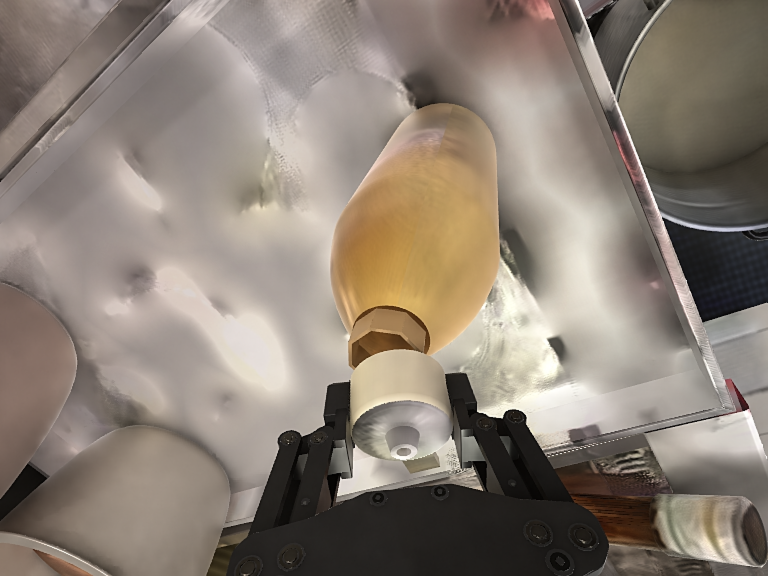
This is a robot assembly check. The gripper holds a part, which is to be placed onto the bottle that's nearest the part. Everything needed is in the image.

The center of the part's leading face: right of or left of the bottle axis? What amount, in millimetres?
7 mm right

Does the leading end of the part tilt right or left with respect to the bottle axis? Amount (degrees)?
13° left

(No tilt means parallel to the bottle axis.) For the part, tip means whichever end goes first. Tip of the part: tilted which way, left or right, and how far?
13° to the left

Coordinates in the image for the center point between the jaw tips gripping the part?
(398, 390)

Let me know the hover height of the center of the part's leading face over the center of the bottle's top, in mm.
6

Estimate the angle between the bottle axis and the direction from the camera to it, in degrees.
42

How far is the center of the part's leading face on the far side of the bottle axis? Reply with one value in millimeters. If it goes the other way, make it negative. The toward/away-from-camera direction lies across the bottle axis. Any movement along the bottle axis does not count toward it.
4

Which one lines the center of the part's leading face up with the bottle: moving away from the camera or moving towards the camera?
towards

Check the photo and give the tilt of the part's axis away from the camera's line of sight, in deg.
49

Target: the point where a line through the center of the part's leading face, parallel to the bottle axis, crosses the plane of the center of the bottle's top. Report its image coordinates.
(399, 370)

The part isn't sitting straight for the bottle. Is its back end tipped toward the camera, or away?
Away

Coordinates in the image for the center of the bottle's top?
(384, 359)

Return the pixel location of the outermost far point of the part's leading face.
(389, 411)

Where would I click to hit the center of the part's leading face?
(397, 381)

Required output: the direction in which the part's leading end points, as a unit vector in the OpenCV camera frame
[-0.04, -0.60, 0.80]

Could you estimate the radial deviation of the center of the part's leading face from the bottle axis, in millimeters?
8
